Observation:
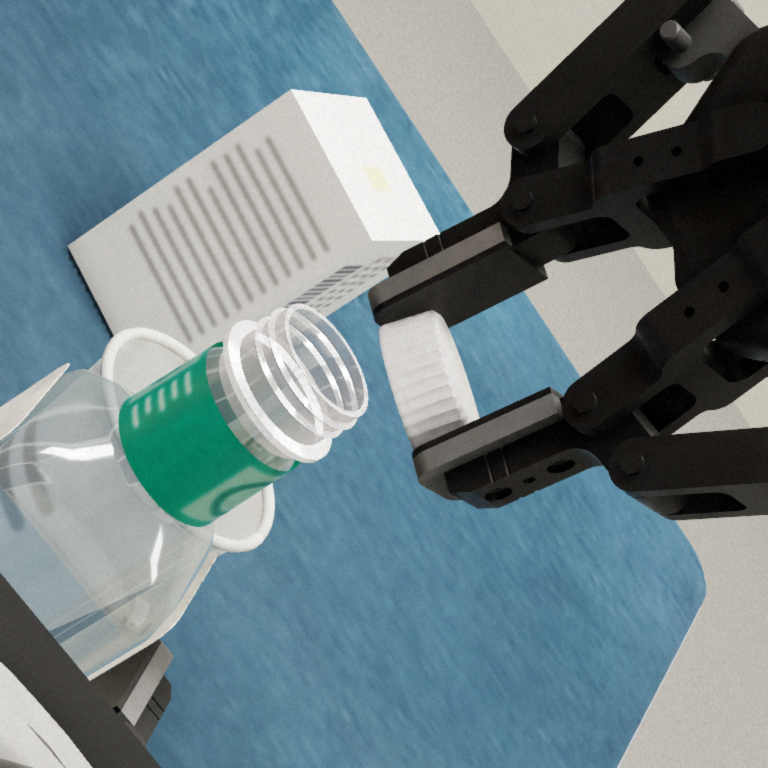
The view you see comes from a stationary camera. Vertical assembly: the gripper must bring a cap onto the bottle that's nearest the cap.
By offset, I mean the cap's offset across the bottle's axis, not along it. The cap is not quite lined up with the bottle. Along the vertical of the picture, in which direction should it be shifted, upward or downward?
Upward

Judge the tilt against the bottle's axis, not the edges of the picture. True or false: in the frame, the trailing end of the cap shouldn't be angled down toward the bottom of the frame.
True

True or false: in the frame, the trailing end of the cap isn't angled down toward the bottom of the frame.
False

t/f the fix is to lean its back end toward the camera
true

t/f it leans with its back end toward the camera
false

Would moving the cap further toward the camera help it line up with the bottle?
Yes
